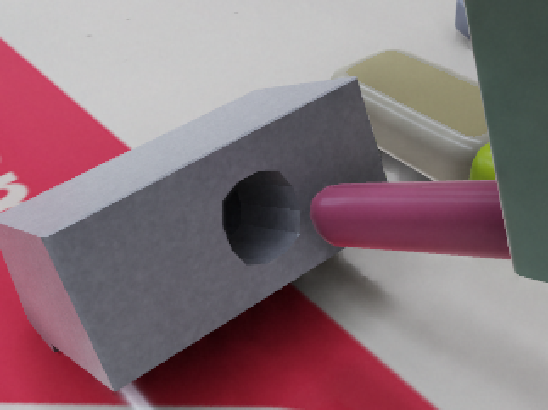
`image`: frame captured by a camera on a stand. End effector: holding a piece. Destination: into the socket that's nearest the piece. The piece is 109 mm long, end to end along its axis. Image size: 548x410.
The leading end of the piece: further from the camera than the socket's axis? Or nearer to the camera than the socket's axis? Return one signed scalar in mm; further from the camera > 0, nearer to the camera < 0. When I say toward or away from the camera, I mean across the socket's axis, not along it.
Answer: 9.9
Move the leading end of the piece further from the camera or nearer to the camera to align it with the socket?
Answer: nearer
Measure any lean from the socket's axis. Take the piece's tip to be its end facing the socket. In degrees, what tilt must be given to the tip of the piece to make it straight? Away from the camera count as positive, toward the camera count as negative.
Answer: +4°
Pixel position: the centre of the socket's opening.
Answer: (262, 217)
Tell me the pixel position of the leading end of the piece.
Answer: (320, 214)
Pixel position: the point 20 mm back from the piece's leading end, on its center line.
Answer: (411, 216)
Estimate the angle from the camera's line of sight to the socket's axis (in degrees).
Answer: 34
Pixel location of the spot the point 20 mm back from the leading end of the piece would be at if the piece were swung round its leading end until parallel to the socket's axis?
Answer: (403, 224)
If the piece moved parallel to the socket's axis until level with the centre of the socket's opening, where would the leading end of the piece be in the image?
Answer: (310, 212)
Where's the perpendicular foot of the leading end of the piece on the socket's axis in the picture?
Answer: (272, 219)
